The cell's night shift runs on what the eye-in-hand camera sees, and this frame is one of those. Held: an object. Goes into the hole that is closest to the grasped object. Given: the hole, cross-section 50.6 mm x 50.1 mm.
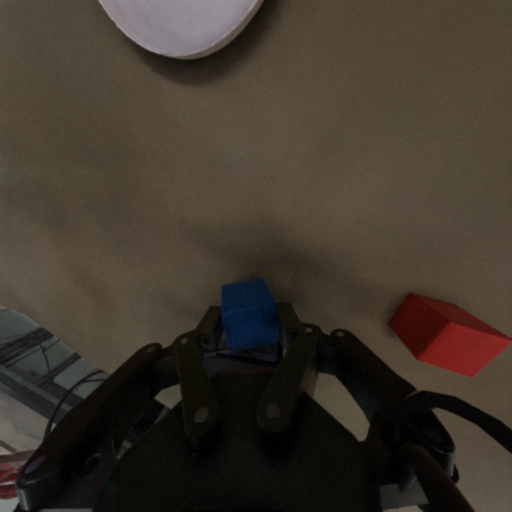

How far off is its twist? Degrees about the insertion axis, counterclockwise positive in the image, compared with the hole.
+23

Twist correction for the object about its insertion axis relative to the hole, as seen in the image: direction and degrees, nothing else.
clockwise 23°

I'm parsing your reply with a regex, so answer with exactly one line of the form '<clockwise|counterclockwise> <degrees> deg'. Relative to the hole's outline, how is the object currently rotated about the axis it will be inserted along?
counterclockwise 23 deg

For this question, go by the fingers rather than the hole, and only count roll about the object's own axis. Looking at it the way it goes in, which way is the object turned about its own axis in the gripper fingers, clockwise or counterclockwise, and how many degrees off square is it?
10° counterclockwise

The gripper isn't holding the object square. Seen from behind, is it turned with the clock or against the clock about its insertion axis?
It's turned against the clock.
